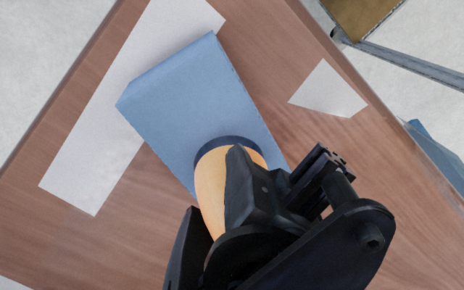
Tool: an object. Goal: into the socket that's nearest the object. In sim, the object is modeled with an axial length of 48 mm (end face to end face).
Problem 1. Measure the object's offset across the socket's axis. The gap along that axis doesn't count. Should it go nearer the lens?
No
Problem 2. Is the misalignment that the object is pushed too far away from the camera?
No
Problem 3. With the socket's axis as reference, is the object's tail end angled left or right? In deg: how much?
1° left
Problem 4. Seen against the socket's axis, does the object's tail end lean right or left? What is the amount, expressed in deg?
1° left
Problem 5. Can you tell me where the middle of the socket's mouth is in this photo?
(229, 166)
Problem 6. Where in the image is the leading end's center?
(231, 174)
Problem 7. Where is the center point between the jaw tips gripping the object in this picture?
(229, 192)
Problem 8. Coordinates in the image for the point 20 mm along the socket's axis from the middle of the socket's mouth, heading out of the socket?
(234, 189)
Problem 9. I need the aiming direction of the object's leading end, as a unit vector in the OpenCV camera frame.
[-0.10, -0.51, 0.86]
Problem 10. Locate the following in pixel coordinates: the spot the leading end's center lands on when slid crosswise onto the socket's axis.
(232, 180)
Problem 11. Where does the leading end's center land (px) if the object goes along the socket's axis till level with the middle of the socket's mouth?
(228, 160)
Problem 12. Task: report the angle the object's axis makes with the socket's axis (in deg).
1
